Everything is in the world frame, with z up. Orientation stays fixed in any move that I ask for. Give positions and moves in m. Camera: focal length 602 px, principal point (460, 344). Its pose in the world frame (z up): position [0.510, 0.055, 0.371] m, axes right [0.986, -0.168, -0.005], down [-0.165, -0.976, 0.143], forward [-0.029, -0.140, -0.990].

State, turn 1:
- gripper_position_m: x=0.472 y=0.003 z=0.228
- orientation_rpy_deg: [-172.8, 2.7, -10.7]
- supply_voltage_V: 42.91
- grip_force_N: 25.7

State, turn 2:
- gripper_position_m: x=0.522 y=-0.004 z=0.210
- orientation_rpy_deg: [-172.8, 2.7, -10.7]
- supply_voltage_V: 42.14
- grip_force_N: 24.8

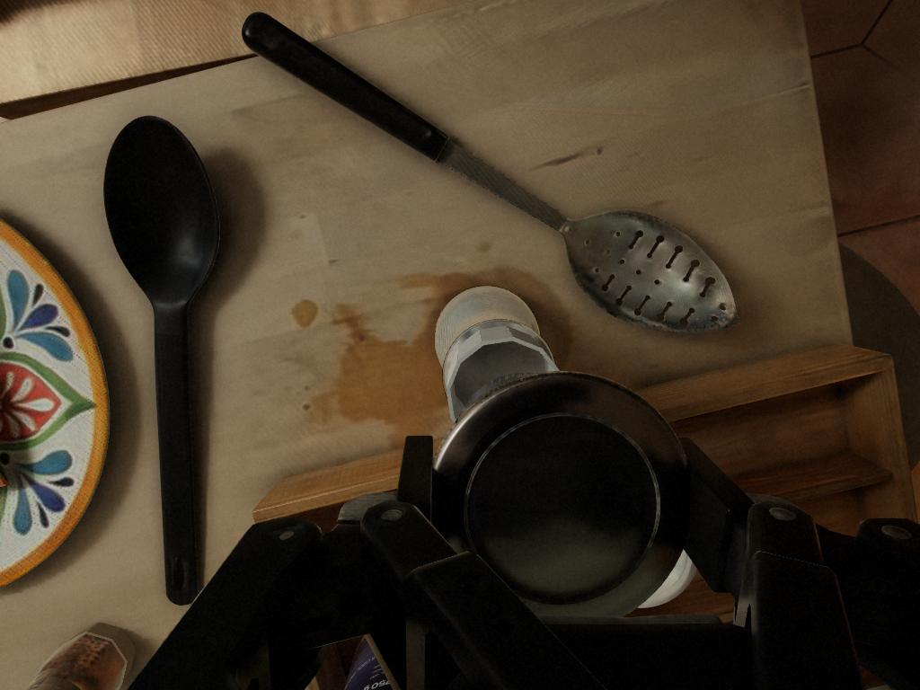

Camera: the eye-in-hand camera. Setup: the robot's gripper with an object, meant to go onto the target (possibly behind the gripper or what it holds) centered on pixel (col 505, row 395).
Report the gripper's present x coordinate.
0.522

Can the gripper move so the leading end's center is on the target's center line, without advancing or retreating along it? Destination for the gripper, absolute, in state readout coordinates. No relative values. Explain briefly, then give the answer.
Now at x=0.522 y=-0.004 z=0.210
Move by x=-0.003 y=0.014 z=0.000
x: 0.522 - 0.003 = 0.519
y: -0.004 + 0.014 = 0.010
z: 0.210 + 0.000 = 0.210
Answer: x=0.519 y=0.010 z=0.210

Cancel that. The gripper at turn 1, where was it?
x=0.472 y=0.003 z=0.228

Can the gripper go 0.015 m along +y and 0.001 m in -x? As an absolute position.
x=0.521 y=0.011 z=0.210
